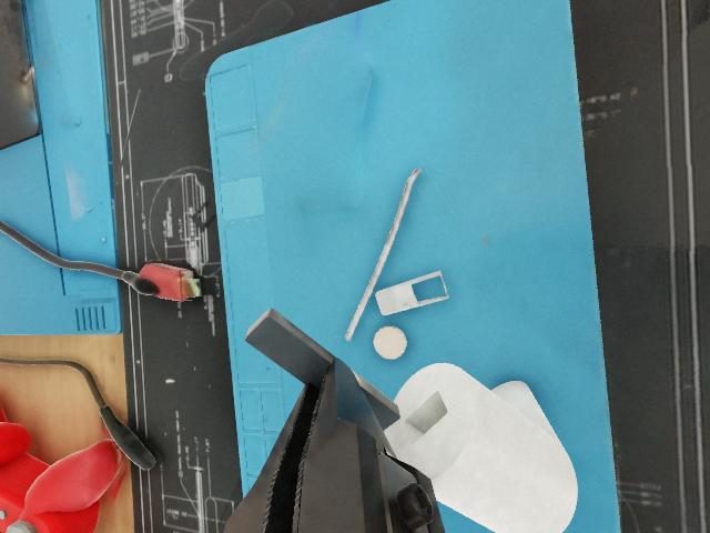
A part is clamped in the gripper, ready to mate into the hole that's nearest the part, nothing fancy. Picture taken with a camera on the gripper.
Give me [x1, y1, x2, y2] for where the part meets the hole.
[260, 290, 500, 530]
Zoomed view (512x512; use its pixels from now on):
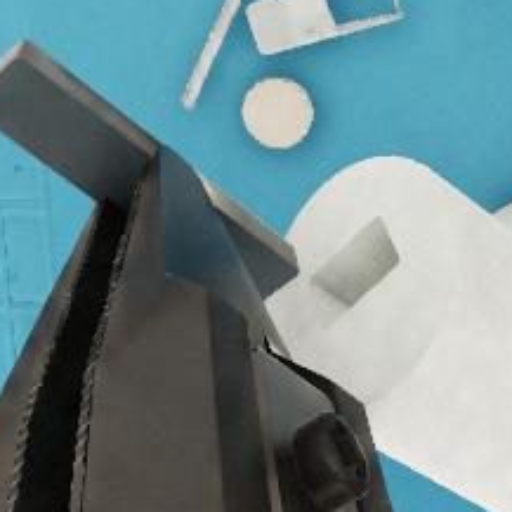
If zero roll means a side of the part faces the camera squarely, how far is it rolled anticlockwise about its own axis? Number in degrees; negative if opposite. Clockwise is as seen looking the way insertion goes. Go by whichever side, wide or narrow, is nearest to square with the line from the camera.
-34
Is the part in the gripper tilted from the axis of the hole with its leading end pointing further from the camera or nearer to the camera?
Further
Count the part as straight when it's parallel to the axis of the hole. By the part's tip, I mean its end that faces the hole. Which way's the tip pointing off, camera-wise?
Away from the camera.
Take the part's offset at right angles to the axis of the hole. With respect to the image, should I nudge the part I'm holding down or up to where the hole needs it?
up
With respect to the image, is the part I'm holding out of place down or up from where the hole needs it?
down
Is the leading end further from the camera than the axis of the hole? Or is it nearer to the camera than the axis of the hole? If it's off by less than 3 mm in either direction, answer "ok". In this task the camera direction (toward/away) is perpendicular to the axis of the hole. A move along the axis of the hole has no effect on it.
Further
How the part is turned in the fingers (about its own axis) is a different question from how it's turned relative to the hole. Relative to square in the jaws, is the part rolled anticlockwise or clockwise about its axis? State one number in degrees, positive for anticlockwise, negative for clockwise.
-1
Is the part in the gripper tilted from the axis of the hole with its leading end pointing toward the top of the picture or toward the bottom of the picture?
Down
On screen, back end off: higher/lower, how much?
Higher, 4°
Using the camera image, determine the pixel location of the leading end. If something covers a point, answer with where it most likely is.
(273, 281)
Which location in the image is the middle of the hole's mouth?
(351, 271)
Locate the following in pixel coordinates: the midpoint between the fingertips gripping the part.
(149, 165)
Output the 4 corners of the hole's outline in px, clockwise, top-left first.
(307, 280), (379, 213), (401, 261), (322, 332)
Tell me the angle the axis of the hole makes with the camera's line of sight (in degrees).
50°
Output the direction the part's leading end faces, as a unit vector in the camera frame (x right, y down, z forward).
[0.69, 0.64, 0.33]
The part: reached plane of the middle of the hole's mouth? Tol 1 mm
No
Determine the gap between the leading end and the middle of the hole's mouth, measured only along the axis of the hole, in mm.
7 mm
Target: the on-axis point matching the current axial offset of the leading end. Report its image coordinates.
(314, 247)
